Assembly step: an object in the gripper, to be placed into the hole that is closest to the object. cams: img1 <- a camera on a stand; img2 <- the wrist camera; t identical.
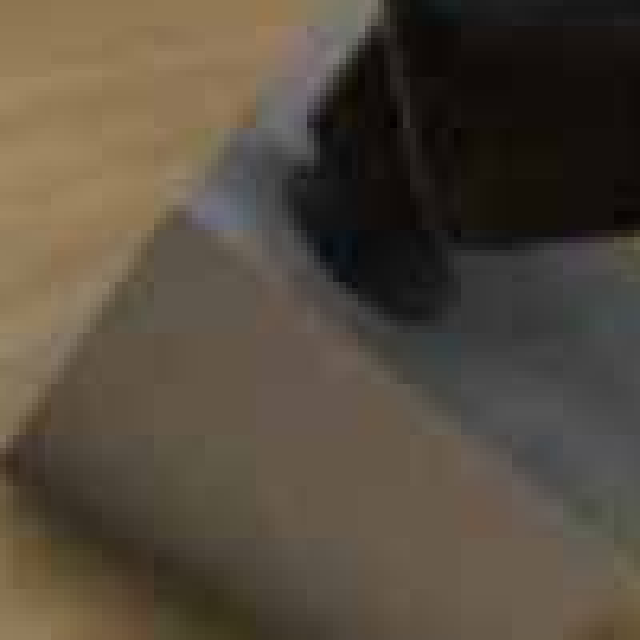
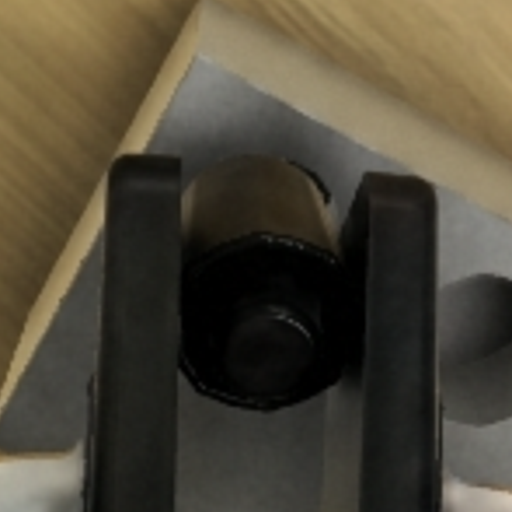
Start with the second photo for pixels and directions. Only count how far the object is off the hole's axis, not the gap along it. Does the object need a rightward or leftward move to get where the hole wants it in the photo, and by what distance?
Rightward, 0.6 mm
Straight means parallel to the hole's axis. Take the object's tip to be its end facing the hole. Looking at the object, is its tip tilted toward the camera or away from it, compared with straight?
toward
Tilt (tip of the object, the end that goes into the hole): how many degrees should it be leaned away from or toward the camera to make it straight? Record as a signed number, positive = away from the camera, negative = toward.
5°
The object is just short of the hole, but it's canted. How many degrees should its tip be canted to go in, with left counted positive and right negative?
-2°
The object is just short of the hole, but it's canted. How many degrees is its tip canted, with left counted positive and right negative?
+2°
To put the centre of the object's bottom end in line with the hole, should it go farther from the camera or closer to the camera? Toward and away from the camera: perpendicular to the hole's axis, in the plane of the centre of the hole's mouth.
Farther
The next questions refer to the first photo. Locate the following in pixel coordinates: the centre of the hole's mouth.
[378, 245]
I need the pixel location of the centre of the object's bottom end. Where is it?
[384, 182]
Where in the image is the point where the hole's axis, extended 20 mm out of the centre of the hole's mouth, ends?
[497, 100]
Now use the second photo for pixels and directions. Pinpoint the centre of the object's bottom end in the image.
[251, 223]
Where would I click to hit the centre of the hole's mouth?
[257, 235]
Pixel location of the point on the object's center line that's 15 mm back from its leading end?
[259, 288]
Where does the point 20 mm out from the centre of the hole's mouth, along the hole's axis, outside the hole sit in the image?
[261, 304]
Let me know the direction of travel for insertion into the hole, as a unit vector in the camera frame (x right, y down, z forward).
[-0.03, -0.30, 0.95]
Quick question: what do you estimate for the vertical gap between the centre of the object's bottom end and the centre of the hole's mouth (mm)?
7.3
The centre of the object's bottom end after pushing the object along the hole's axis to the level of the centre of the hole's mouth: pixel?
[250, 202]
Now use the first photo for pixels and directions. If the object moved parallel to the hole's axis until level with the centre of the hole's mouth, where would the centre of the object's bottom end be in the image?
[343, 234]
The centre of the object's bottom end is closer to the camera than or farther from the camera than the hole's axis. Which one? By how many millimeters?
2.8 mm closer
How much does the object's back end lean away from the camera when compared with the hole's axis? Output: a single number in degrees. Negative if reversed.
+5
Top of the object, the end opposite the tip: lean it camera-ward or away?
Camera-ward
